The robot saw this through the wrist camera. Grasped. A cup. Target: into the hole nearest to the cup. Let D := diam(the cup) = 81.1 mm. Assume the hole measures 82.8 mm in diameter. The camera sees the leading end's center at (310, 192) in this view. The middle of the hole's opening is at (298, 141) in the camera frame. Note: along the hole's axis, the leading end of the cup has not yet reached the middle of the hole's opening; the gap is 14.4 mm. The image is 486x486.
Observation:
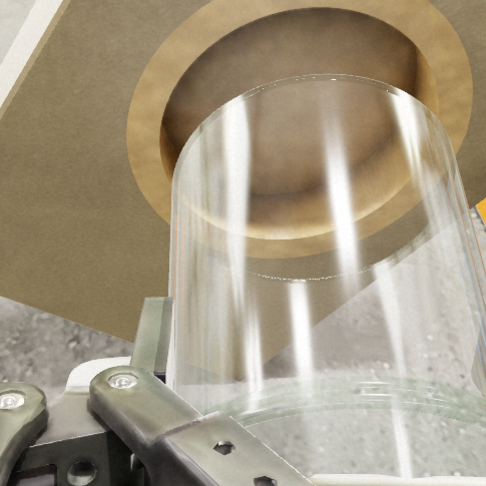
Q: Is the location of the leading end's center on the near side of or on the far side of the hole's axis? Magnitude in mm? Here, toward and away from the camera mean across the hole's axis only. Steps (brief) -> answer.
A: Leading end at (310, 192), hole at (298, 141)
Gap along the axis ≈ 14.4 mm
Pushed straight in, it lands at (302, 161)
Its miss has a component of 19.7 px to the far side
Scale that way ≈ 2.58 px/mm
Offset = 19.7 / 2.58 = 7.6 mm
Answer: Far side, 7.6 mm
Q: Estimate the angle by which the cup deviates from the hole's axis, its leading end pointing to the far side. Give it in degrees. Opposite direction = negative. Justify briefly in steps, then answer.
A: If it were straight, the cup would be seen about 43° from end-on
It's seen about 44° from end-on
Its back end leans 44 - 43 = 1° to the far side, so its leading end points to the near side
Answer: -1
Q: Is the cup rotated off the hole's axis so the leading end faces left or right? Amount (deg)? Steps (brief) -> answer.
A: Leading end at (310, 192)
50 mm back along its center line: (325, 332)
If it were straight, that would be at (344, 328)
The difference has a component of 19.0 px left
At about 4.12 px/mm, that's 19.0 / 4.12 = 4.6 mm
Its back end leans asin(4.6 / 50) = 5° that way, so its leading end points right
Answer: Right, 5°
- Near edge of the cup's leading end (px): (281, 76)
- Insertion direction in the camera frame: [-0.07, -0.76, 0.65]
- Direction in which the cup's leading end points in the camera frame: [0.02, -0.78, 0.62]
